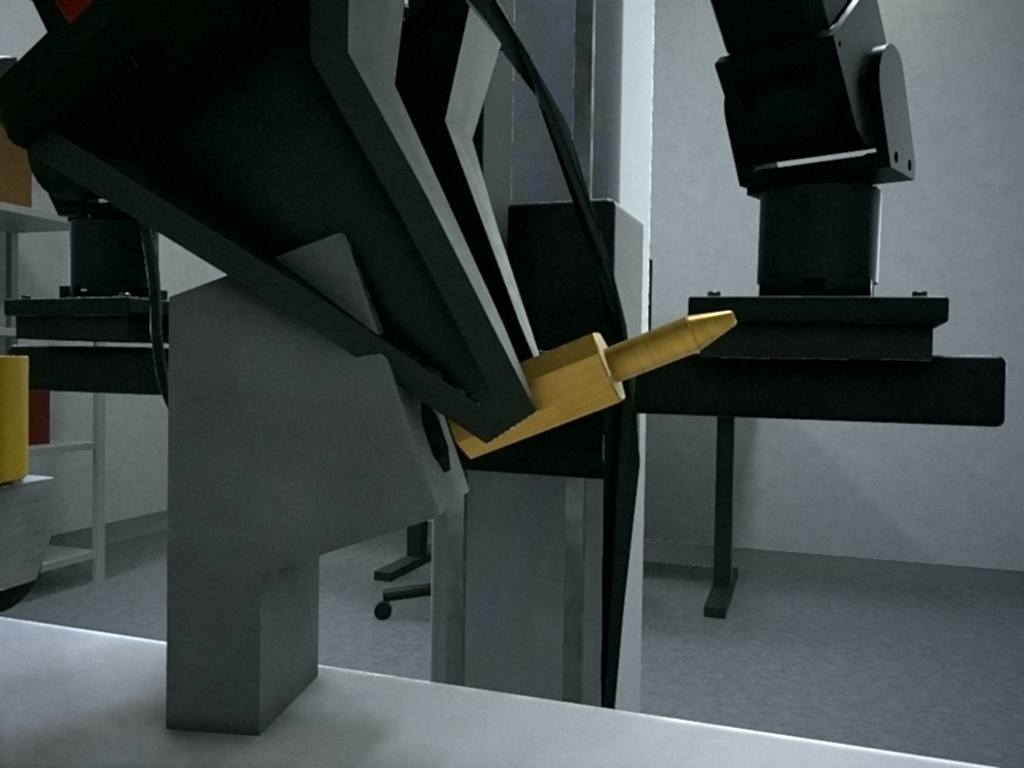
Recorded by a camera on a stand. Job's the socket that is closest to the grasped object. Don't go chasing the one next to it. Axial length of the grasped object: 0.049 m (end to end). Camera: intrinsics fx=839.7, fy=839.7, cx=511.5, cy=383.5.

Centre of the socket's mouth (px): (435, 435)
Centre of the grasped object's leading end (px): (460, 425)
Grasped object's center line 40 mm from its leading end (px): (679, 338)
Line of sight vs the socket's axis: 77 degrees
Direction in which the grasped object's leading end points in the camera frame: [-0.90, 0.36, 0.26]
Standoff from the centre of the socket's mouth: 5 mm
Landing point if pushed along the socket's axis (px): (433, 434)

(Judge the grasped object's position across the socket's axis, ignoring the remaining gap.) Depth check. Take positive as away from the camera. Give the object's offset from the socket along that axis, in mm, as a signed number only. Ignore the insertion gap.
-2

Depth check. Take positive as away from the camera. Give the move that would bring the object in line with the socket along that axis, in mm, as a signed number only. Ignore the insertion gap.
+2

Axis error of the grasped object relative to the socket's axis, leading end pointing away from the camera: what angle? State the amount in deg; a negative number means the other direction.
8

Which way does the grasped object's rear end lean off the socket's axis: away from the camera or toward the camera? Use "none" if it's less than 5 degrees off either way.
Toward

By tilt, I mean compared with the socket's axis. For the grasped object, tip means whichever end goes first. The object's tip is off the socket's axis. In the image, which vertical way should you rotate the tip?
Up

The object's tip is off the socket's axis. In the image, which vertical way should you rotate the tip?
Up
